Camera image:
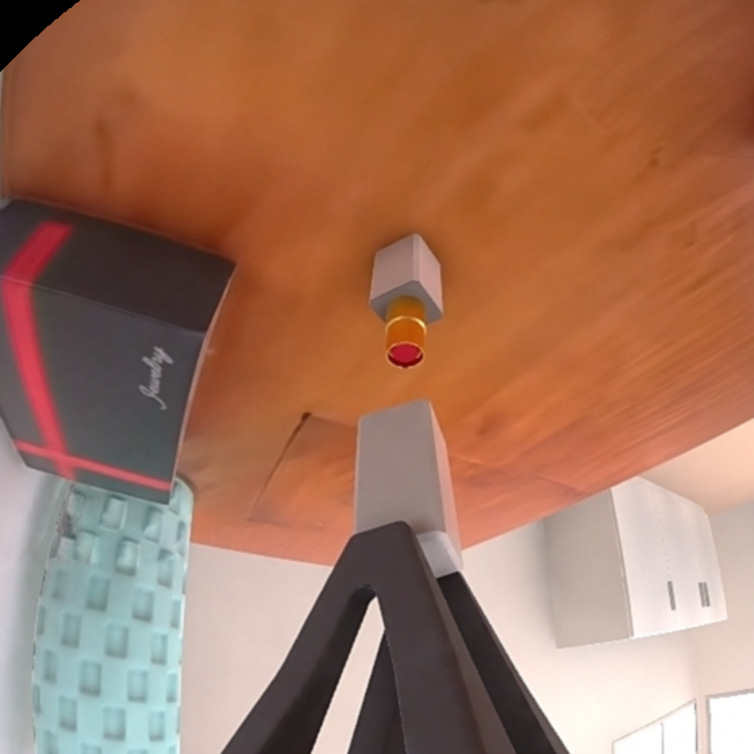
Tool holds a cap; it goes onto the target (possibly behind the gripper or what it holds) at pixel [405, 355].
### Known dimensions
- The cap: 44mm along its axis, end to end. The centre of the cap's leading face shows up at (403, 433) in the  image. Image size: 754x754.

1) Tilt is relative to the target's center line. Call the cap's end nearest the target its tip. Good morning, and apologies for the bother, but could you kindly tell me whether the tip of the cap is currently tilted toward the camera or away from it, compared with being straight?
Away
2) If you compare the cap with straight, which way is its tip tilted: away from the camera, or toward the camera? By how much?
Away from the camera, 15 degrees
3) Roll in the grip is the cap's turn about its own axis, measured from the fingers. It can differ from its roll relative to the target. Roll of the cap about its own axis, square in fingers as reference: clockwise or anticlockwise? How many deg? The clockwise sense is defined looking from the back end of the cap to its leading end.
Clockwise, 13°
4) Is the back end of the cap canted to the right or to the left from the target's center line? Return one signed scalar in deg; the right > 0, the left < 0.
3
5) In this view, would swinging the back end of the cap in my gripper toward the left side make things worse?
No
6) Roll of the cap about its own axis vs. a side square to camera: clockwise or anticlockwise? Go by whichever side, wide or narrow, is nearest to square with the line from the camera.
Anticlockwise
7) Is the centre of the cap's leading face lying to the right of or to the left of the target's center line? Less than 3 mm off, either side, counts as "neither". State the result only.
neither
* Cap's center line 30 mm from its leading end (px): (408, 517)
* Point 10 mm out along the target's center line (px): (404, 378)
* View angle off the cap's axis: 44°
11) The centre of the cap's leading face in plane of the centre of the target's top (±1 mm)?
No
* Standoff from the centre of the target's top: 30.8 mm
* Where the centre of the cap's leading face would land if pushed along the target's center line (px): (404, 355)
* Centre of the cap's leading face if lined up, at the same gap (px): (404, 433)
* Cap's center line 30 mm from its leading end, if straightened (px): (402, 530)
